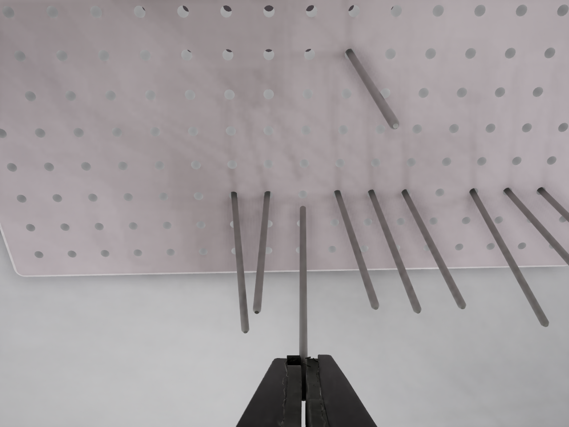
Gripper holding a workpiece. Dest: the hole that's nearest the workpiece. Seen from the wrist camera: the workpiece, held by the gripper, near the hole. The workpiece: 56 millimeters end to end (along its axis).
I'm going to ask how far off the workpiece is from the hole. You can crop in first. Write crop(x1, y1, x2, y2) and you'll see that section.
crop(240, 170, 350, 280)
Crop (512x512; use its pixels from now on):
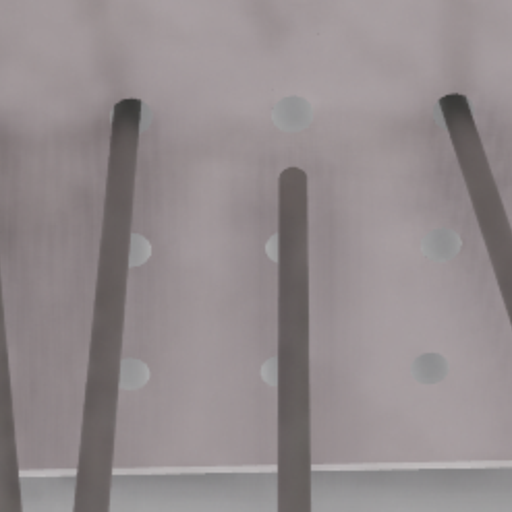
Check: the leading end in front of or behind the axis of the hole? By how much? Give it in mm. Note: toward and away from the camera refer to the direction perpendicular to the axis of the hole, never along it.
0 mm
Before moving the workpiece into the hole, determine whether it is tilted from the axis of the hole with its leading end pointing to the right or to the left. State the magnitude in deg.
Right, 5°
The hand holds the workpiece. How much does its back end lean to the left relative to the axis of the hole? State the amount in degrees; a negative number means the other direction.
5
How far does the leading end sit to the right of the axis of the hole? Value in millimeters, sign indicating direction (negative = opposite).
0
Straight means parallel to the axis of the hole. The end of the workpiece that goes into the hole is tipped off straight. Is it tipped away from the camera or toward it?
toward
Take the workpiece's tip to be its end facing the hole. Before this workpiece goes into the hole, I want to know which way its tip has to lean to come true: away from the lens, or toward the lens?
Away from the lens
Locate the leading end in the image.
[293, 172]
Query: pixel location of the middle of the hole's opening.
[292, 114]
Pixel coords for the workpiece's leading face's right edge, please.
[307, 170]
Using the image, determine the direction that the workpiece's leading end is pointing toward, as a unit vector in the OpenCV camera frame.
[0.03, -0.66, 0.76]
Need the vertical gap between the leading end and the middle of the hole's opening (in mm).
7 mm
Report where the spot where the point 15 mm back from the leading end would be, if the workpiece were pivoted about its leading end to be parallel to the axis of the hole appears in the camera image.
[311, 317]
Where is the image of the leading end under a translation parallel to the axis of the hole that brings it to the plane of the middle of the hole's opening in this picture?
[285, 114]
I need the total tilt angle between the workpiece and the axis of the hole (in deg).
10°
